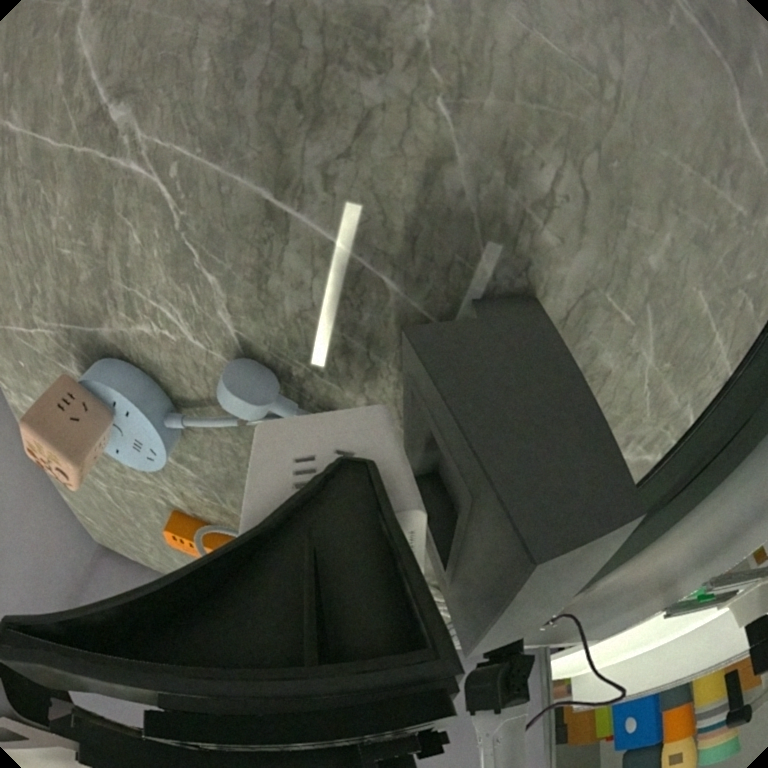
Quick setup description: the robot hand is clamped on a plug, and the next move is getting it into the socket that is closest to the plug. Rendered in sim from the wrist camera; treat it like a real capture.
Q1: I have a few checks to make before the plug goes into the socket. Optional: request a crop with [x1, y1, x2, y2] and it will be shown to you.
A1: [250, 350, 590, 690]
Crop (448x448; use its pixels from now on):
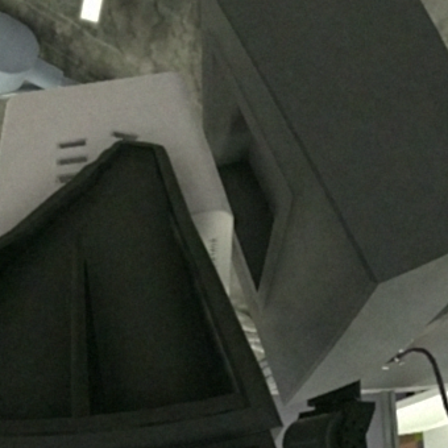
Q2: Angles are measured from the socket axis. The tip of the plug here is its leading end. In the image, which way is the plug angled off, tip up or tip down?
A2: Tip down
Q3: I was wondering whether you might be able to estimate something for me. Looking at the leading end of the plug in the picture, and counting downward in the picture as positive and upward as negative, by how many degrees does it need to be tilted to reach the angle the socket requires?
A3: -2°
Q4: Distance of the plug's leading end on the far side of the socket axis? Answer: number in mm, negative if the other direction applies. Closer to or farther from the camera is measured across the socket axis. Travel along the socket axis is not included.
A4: -6.5
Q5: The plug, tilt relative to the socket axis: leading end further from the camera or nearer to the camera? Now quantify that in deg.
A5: 1° nearer
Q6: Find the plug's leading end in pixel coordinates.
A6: [207, 196]
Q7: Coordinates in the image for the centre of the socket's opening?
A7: [236, 177]
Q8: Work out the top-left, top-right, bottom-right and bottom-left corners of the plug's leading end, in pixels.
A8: [185, 72], [234, 211], [229, 314], [192, 187]
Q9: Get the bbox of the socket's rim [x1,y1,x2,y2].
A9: [211, 51, 280, 293]
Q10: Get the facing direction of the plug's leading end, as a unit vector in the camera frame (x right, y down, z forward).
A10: [0.98, -0.14, 0.12]
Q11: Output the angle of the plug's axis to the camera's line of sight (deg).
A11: 82
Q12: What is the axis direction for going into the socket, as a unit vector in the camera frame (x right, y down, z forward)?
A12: [0.97, -0.16, 0.16]
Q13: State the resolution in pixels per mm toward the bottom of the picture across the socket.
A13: 3.0
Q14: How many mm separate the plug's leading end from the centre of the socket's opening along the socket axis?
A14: 11.8 mm
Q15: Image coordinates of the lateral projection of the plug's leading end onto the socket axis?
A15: [202, 185]
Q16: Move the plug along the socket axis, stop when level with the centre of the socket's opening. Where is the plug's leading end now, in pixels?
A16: [243, 187]
